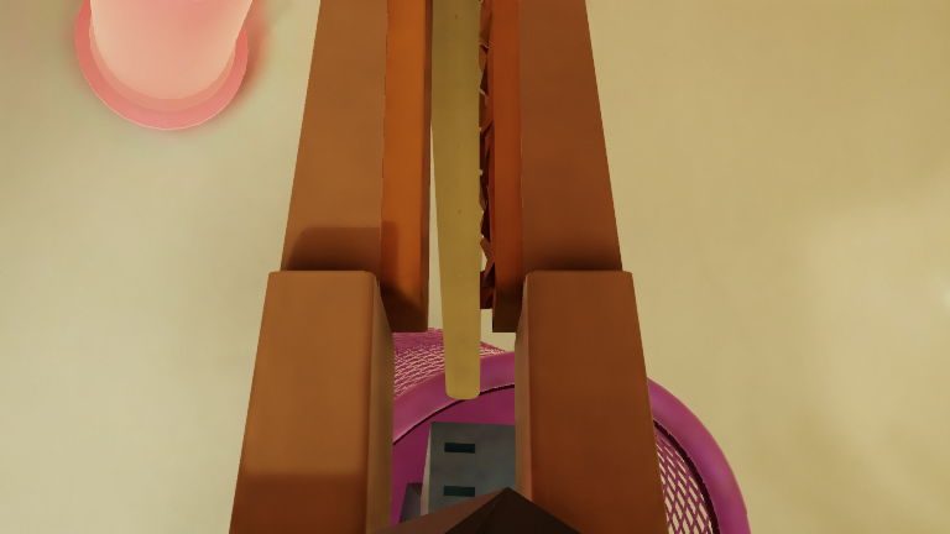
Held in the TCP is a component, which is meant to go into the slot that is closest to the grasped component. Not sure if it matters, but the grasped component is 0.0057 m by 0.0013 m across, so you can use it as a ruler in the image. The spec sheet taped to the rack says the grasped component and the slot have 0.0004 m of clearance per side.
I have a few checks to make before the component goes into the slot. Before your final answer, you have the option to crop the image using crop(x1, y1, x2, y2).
crop(340, 300, 570, 530)
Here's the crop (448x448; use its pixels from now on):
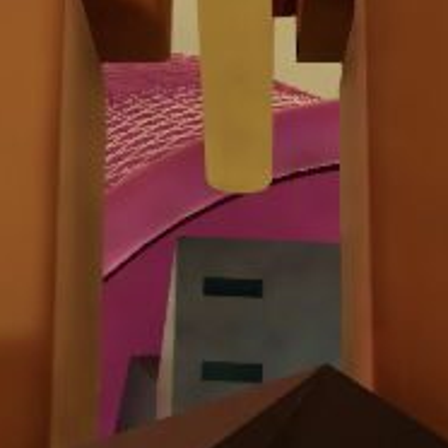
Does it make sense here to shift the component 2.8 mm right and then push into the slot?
No. Tilt the component's rear end 5° right and 4° away from the camera, pivoting on its leading end. Then make that move, and push it straight in.
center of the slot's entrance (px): (232, 372)
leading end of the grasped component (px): (239, 186)
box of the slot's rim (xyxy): [201, 361, 262, 382]
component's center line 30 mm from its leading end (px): (236, 25)
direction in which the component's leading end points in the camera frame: [0.00, 0.52, 0.86]
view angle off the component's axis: 24°
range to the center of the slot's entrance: 21.1 cm
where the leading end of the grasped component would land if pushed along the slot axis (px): (206, 367)
